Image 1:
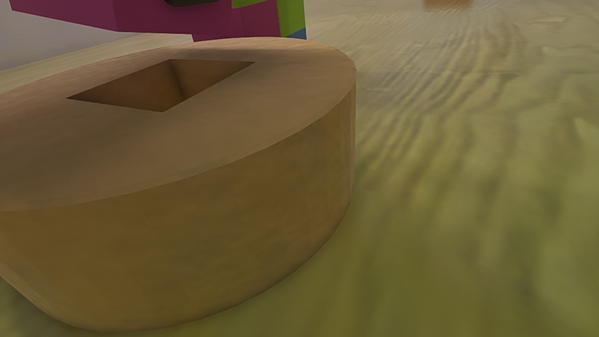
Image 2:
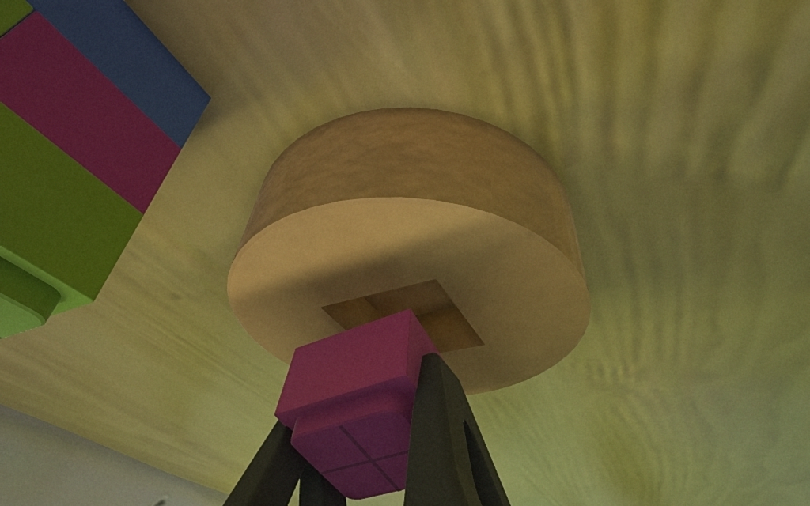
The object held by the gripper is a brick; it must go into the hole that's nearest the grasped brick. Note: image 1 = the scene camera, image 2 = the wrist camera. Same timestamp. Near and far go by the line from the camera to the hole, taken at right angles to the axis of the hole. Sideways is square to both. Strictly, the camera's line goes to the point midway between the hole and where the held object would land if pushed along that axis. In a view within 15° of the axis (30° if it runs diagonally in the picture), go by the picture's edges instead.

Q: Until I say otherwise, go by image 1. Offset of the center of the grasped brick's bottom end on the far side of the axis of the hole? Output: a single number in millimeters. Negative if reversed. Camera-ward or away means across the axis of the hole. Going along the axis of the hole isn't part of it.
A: 4.7

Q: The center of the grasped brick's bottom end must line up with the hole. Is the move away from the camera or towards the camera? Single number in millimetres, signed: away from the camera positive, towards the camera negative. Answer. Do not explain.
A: -4.7

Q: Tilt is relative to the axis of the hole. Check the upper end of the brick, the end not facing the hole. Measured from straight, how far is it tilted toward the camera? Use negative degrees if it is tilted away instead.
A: -2°

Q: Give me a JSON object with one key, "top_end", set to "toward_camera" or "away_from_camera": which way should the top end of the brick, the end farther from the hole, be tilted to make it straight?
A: {"top_end": "toward_camera"}

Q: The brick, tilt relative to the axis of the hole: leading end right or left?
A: left

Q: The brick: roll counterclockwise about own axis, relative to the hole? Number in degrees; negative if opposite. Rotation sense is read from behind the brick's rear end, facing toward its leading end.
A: 0

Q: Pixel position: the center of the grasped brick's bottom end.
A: (134, 24)

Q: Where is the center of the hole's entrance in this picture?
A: (167, 78)

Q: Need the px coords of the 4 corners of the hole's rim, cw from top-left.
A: (64, 98), (169, 58), (256, 61), (162, 112)

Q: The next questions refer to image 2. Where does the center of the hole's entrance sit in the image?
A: (405, 326)

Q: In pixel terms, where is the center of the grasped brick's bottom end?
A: (382, 371)

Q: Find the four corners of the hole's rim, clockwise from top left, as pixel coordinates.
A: (320, 307), (435, 278), (485, 344), (382, 363)

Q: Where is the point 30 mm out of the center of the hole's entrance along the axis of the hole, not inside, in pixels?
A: (396, 441)

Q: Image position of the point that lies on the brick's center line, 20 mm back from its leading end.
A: (373, 442)

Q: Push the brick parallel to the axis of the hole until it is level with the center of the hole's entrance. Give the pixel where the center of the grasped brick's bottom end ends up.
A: (386, 328)

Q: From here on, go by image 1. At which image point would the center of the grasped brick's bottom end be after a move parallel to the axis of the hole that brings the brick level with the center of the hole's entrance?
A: (154, 76)

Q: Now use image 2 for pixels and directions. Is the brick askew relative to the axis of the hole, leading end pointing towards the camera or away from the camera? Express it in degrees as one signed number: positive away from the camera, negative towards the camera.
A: 15

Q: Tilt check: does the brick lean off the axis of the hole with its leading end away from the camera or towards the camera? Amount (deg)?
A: away, 15 degrees
